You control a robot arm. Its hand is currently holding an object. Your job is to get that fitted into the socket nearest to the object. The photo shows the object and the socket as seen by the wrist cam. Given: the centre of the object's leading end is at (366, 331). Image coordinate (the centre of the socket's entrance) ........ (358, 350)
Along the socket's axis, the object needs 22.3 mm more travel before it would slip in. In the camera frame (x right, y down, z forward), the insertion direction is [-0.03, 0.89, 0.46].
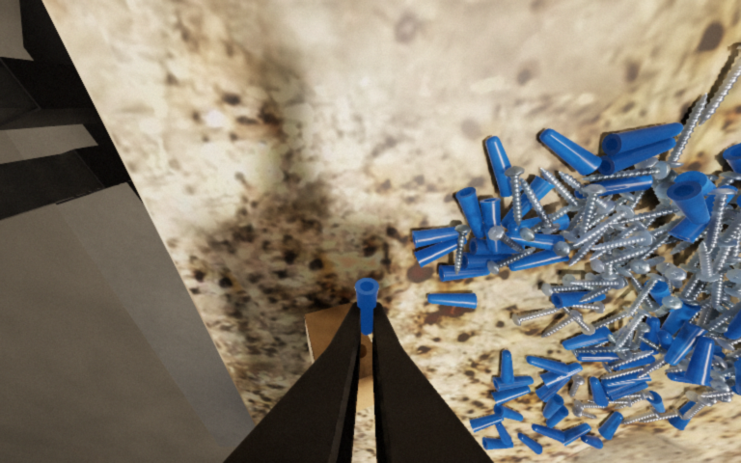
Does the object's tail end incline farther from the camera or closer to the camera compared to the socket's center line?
closer
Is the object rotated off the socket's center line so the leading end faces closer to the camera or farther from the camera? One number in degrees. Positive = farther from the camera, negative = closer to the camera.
+5
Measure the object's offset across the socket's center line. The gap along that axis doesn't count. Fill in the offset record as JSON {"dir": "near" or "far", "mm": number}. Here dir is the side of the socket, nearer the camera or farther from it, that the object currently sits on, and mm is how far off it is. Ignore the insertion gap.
{"dir": "near", "mm": 6.8}
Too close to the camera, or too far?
Too close.
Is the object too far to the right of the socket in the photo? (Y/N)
Y
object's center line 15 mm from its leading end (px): (366, 308)
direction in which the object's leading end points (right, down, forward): [-0.01, 0.84, 0.54]
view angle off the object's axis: 36°
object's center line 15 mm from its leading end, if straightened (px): (367, 306)
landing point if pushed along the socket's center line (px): (365, 363)
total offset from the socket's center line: 7.7 mm
